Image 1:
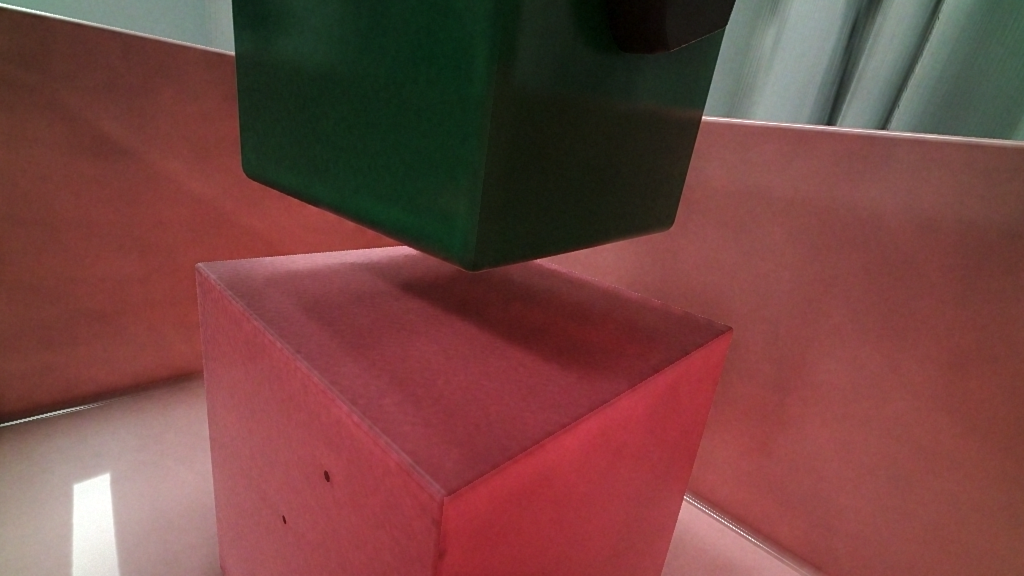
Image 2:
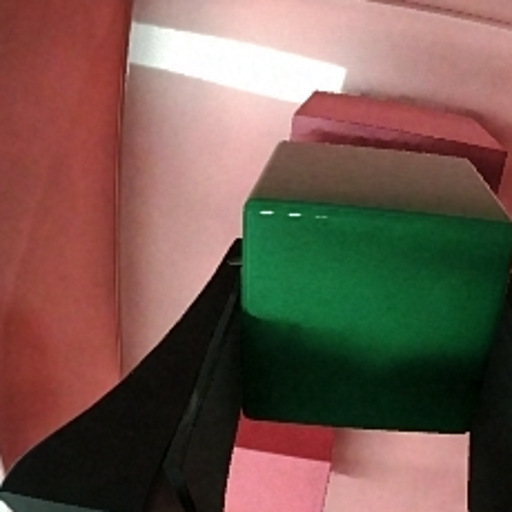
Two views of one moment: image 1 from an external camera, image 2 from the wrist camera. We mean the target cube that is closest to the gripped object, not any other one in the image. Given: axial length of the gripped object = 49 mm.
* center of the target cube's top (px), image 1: (473, 294)
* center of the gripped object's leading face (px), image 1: (469, 208)
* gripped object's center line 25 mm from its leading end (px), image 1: (489, 30)
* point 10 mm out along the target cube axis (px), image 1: (481, 230)
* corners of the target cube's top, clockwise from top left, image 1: (188, 258), (481, 238), (737, 327), (445, 497)
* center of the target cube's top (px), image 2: (383, 232)
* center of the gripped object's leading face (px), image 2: (365, 236)
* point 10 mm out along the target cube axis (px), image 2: (384, 244)
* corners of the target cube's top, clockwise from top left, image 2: (291, 111), (509, 150), (460, 337), (267, 308)
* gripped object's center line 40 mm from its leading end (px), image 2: (369, 311)
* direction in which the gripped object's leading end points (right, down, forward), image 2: [0.00, -0.48, 0.88]
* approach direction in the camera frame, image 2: [0.02, -0.45, 0.89]
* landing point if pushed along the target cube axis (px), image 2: (365, 221)
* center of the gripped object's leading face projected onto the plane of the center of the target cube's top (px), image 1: (461, 282)
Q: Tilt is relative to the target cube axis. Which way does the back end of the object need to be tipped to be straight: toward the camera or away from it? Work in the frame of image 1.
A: The back end needs to be tipped away from the camera.
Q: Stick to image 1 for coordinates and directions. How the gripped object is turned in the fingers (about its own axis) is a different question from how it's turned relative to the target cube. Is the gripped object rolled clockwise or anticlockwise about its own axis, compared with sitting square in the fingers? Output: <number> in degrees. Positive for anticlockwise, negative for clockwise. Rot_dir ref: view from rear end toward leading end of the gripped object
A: 0
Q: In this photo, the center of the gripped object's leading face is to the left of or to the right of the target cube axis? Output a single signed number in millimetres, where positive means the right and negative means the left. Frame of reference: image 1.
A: -2
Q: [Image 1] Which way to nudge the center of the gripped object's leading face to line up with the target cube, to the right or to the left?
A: right
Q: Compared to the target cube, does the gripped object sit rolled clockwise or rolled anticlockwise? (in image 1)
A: anticlockwise
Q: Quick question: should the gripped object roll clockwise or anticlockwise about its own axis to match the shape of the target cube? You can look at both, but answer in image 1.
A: clockwise
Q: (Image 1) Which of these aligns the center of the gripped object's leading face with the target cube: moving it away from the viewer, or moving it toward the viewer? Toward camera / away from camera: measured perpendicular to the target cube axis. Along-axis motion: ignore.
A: toward
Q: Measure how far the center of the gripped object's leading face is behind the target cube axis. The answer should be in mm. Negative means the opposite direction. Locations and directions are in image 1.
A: 6
